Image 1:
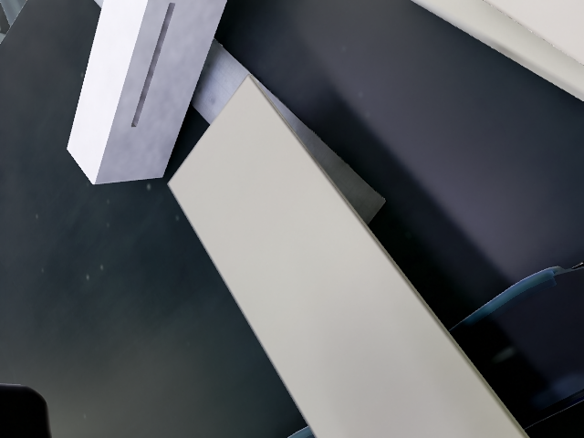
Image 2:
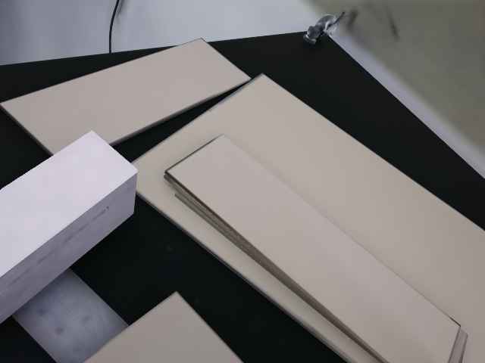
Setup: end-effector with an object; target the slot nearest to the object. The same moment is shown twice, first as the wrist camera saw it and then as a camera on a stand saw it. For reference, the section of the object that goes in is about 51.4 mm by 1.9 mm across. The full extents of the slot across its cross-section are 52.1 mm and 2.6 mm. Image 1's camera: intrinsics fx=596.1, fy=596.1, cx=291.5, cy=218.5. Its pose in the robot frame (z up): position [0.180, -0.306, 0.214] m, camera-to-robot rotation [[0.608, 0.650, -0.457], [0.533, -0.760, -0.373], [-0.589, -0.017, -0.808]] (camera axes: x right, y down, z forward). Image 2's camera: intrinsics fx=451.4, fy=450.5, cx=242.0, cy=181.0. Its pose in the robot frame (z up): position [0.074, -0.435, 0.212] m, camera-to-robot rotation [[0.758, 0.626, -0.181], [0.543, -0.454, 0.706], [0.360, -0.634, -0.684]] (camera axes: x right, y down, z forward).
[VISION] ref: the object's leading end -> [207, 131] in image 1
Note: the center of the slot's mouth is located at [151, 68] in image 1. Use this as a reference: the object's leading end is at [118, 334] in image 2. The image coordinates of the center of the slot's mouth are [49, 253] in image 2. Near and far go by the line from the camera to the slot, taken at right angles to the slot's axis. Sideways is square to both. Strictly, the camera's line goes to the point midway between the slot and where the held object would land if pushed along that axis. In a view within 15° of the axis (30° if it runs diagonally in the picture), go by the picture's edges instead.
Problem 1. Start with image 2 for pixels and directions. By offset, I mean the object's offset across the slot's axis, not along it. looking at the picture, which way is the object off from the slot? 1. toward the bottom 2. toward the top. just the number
1
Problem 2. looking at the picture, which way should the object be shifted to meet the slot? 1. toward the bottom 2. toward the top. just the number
2
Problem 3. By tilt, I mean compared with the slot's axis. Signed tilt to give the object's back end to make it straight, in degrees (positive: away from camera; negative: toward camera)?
+6°
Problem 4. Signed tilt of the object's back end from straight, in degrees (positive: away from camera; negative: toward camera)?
-6°
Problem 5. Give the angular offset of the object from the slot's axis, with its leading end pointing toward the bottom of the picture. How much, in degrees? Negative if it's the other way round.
-5
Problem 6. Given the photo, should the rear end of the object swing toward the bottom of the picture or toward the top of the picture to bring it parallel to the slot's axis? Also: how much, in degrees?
5° up
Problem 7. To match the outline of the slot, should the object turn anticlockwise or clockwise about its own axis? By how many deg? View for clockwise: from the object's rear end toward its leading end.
13° anticlockwise
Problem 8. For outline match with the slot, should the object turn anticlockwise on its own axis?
Yes
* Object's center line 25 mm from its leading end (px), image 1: [240, 182]
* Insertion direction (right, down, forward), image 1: [-0.61, -0.65, 0.46]
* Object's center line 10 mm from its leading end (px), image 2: [138, 357]
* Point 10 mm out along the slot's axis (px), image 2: [70, 273]
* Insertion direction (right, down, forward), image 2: [-0.76, -0.63, 0.18]
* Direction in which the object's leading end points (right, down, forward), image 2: [-0.71, -0.64, 0.30]
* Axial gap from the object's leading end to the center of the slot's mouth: 3.63 cm
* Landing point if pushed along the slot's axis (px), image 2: [43, 261]
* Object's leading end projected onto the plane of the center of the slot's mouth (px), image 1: [154, 75]
